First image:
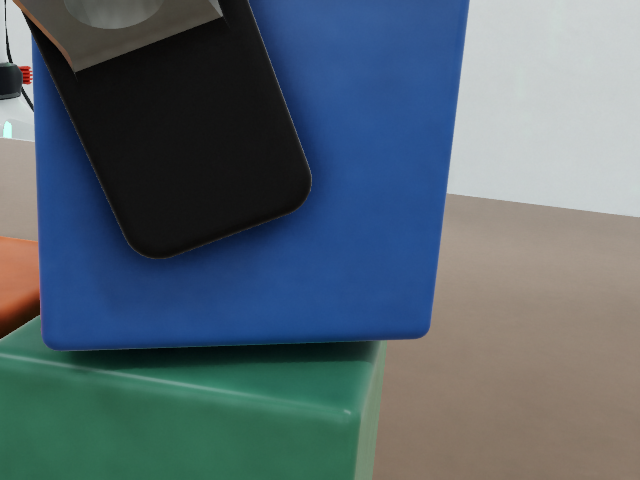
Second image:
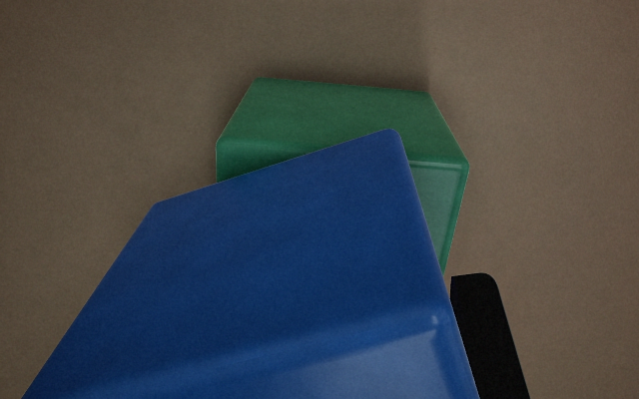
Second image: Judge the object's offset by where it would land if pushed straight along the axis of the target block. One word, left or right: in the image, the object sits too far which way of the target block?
left

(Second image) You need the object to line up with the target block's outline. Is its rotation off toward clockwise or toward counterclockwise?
It's off toward counterclockwise.

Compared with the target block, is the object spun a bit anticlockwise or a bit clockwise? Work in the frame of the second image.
anticlockwise

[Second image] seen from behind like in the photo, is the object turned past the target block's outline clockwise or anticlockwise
anticlockwise
